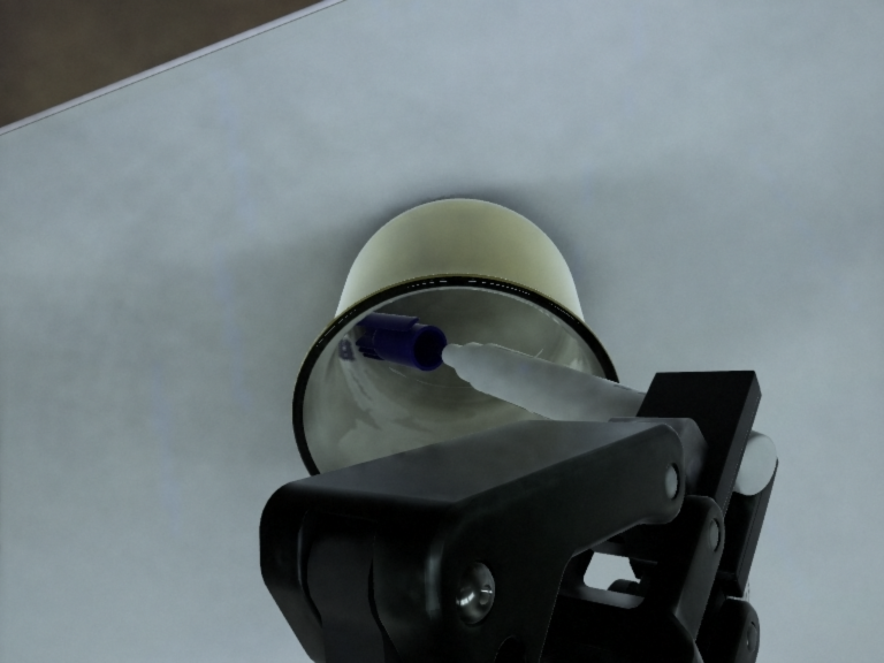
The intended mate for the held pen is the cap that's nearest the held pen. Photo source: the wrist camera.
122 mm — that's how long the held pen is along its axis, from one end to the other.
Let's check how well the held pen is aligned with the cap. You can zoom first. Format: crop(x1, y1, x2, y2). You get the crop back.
crop(390, 270, 510, 390)
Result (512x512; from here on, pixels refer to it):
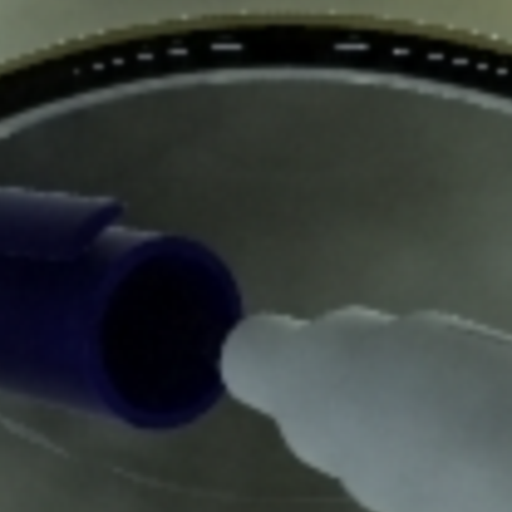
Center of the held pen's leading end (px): [210, 340]
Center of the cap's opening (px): [168, 333]
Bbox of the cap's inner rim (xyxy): [100, 252, 233, 415]
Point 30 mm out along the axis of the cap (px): [408, 380]
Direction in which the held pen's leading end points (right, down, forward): [-0.52, -0.17, 0.84]
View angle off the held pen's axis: 33°
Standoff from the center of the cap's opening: 0.54 cm
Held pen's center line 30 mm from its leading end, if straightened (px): [460, 388]
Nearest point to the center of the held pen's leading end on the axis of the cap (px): [207, 341]
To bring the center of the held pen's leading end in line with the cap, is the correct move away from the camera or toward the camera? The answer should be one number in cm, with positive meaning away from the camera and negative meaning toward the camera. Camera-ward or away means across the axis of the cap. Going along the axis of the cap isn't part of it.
-0.02
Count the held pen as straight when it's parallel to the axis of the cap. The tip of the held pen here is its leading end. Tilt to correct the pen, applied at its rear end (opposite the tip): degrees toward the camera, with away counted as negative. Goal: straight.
-4°
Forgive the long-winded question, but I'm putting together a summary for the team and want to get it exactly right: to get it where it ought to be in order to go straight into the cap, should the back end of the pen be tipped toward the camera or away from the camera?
Away
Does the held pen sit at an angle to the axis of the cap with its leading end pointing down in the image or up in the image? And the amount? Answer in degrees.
Up, 5°
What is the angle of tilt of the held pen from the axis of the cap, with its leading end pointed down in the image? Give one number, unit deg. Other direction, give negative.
-5
